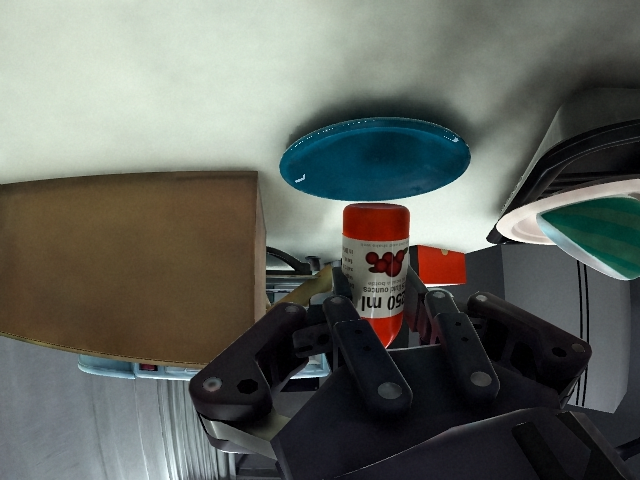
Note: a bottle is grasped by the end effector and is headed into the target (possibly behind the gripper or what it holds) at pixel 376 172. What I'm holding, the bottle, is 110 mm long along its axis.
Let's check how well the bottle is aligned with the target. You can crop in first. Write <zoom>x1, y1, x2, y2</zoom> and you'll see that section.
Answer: <zoom>210, 0, 580, 370</zoom>
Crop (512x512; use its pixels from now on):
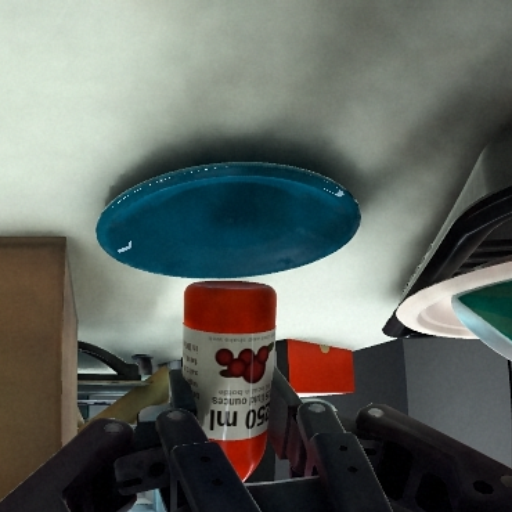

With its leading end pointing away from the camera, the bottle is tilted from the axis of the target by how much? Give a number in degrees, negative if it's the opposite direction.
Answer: -23

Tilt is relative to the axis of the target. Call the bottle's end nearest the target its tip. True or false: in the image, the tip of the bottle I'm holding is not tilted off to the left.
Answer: True

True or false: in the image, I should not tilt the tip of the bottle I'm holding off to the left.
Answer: False

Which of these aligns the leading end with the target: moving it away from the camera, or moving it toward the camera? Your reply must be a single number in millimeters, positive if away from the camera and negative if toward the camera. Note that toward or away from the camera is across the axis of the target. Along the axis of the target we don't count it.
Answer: 0.4
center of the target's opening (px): (229, 239)
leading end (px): (230, 283)
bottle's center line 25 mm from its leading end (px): (228, 351)
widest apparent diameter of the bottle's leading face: 88 px
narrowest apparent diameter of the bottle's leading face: 9 px
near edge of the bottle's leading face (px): (229, 288)
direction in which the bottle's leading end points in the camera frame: [0.00, -0.98, -0.22]
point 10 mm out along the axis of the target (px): (231, 264)
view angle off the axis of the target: 67°
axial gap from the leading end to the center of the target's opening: 17.5 mm
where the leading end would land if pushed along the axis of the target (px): (227, 239)
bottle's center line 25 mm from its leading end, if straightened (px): (234, 353)
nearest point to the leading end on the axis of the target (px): (233, 284)
